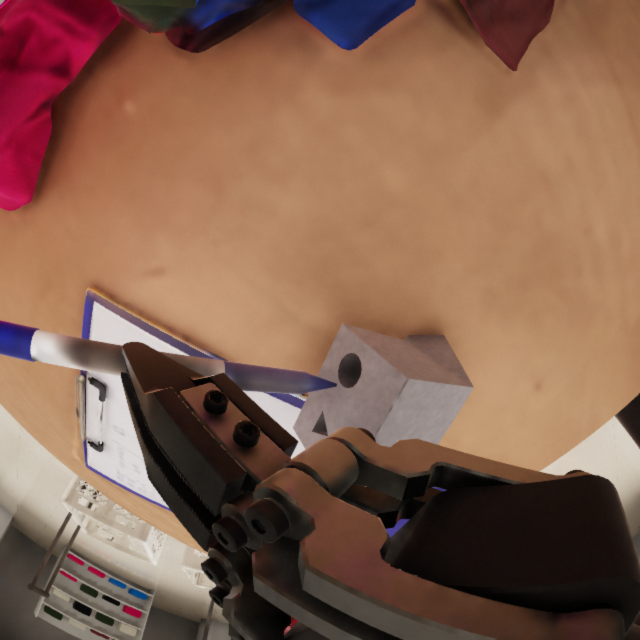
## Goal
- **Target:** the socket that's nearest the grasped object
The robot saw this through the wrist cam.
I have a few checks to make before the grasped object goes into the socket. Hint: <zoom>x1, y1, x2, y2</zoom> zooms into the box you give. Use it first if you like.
<zoom>260, 320, 390, 450</zoom>
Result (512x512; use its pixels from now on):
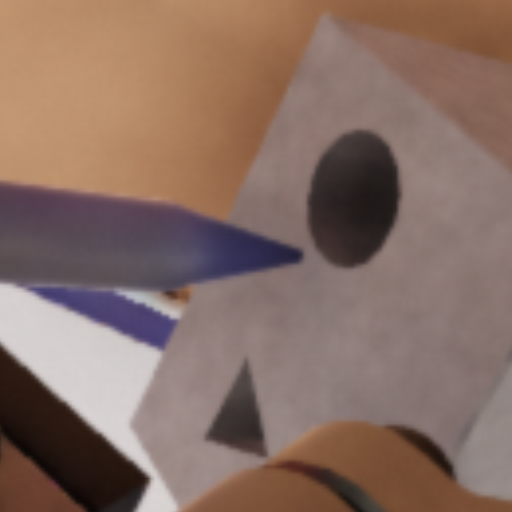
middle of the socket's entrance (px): (352, 198)
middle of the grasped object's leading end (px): (299, 256)
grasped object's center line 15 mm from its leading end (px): (172, 246)
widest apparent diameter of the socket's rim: 139 px
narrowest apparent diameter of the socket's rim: 90 px
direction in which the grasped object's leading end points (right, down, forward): [0.86, 0.16, 0.49]
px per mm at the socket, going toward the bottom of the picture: 9.8
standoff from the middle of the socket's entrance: 1.1 mm
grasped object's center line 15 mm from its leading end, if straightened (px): (179, 240)
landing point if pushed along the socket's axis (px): (306, 257)

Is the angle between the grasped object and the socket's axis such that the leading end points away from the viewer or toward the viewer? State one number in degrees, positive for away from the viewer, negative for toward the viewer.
-5

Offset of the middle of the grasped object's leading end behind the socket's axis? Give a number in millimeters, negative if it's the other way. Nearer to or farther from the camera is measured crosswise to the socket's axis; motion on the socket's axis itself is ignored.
5.9

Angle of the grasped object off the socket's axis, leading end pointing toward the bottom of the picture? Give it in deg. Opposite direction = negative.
-3

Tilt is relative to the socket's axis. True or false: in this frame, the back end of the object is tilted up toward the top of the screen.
False
